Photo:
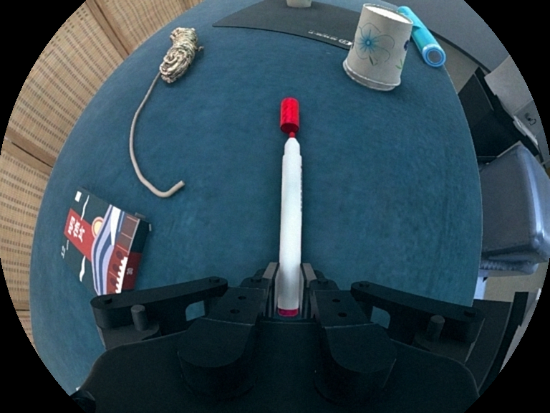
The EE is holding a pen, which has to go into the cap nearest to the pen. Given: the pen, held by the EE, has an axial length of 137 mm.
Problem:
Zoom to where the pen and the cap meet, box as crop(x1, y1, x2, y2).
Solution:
crop(240, 90, 340, 190)
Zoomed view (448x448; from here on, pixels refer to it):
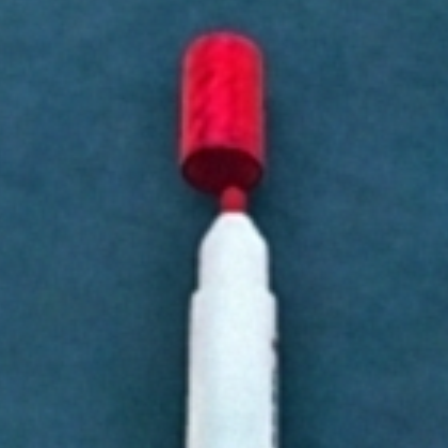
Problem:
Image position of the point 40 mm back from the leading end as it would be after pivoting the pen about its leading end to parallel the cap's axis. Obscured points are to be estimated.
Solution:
(230, 388)
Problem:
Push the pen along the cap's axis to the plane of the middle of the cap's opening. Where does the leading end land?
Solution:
(233, 167)
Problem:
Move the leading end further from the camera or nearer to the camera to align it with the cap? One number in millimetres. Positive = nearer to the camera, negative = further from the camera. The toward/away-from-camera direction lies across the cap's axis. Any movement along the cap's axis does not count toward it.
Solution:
-2
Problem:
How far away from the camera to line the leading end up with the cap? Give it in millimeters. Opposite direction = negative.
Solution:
2
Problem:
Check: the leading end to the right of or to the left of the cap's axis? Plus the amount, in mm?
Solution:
right, 2 mm
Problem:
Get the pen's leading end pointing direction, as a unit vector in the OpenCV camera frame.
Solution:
[0.04, -0.96, 0.27]
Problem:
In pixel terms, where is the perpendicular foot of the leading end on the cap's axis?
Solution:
(221, 195)
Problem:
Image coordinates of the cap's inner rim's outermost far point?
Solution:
(222, 193)
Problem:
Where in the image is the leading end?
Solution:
(233, 190)
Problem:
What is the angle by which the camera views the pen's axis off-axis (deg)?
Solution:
53°
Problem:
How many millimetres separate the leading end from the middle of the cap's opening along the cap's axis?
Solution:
6 mm
